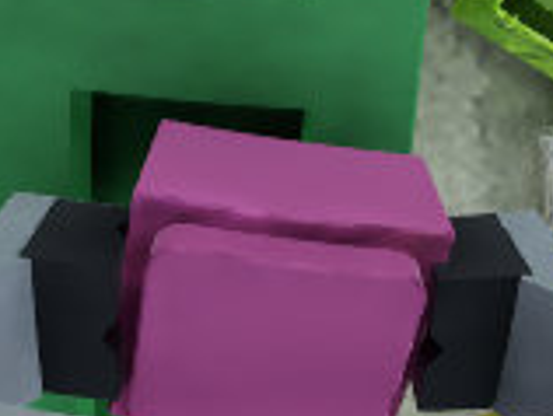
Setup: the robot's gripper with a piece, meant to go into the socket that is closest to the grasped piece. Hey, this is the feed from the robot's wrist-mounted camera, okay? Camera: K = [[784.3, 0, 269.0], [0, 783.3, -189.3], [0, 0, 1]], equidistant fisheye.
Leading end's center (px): (272, 249)
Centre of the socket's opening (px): (184, 207)
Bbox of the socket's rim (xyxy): [70, 88, 312, 308]
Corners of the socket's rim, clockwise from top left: (70, 88), (312, 109), (293, 308), (71, 286)
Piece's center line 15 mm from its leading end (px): (271, 318)
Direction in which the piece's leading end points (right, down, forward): [0.01, 0.00, 1.00]
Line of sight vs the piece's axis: 32°
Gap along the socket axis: 1.10 cm
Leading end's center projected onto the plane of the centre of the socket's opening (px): (272, 210)
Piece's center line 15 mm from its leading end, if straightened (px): (273, 316)
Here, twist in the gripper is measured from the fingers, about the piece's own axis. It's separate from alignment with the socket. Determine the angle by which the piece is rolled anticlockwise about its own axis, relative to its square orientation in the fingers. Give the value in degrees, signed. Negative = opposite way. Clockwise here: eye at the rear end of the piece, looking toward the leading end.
-7
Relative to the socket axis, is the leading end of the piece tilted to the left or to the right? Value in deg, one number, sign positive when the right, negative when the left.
1
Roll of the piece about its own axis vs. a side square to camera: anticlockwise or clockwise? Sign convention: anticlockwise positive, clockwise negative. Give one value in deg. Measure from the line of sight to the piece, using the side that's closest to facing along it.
-8
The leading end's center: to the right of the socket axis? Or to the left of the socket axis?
Right
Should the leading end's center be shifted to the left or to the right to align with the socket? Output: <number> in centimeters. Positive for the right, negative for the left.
-1.19
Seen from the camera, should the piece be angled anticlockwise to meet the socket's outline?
Yes
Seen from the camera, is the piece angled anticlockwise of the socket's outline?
No
